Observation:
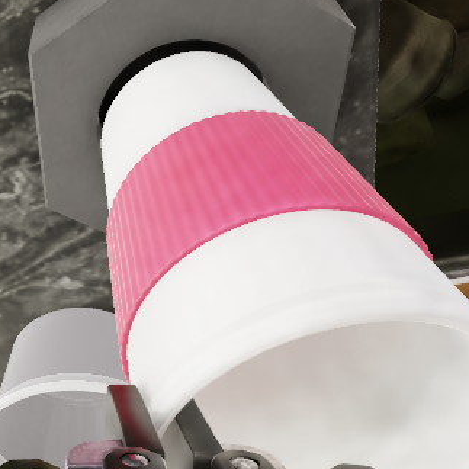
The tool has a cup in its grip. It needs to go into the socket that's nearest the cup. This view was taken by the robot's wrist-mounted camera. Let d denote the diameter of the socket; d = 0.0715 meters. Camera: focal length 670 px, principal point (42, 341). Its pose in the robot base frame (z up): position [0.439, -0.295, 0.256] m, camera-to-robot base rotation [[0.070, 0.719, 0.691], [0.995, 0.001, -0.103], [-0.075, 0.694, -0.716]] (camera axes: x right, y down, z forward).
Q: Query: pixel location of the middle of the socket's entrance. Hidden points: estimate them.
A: (183, 128)
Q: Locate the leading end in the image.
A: (183, 133)
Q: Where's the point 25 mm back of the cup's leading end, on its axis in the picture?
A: (196, 164)
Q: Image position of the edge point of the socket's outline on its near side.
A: (169, 42)
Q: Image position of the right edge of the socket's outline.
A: (273, 108)
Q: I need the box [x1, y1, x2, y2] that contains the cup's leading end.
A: [101, 49, 265, 204]
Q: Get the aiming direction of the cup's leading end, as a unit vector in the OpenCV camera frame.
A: [-0.06, -0.69, 0.72]
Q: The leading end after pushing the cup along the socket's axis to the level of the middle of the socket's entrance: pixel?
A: (182, 128)
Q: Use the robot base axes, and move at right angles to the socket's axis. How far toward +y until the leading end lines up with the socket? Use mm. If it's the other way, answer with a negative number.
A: 0.5
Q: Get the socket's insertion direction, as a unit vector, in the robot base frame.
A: [0.00, 0.00, -1.00]
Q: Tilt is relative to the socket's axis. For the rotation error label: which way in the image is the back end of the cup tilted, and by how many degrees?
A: Right, 7.6°
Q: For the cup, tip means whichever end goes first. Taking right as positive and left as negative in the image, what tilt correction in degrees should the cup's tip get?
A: 7.6°
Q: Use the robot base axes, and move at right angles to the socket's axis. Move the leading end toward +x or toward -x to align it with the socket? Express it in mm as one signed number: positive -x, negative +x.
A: -0.2
